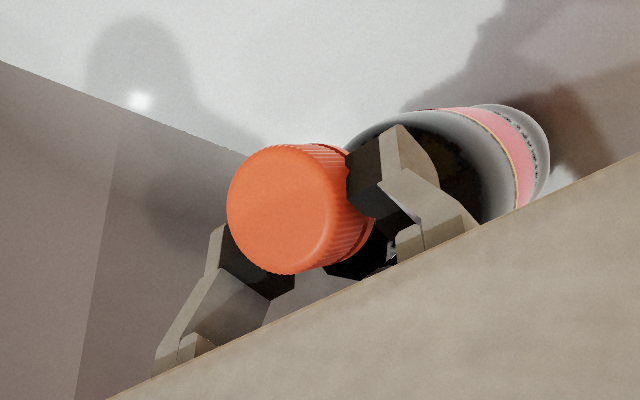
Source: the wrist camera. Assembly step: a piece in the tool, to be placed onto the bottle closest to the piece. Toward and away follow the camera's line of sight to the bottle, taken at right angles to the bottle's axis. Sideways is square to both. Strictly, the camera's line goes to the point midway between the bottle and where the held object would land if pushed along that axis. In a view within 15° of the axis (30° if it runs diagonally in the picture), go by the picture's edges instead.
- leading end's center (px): (320, 204)
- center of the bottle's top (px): (346, 236)
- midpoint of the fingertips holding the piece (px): (318, 191)
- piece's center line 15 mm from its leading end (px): (291, 208)
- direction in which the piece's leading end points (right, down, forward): [0.46, -0.06, 0.89]
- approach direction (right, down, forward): [0.43, -0.16, 0.89]
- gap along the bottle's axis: 11 mm
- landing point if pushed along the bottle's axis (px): (339, 197)
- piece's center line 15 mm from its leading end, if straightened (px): (293, 214)

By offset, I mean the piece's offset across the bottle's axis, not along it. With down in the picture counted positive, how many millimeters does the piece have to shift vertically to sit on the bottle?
10 mm

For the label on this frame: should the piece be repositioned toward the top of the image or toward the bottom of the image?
Bottom

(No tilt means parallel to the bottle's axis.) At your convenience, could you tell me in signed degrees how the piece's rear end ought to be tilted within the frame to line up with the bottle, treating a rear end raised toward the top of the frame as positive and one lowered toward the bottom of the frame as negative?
-6°

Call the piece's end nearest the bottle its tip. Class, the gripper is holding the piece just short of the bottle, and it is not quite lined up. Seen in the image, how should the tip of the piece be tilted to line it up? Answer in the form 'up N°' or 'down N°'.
up 6°
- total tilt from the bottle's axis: 6°
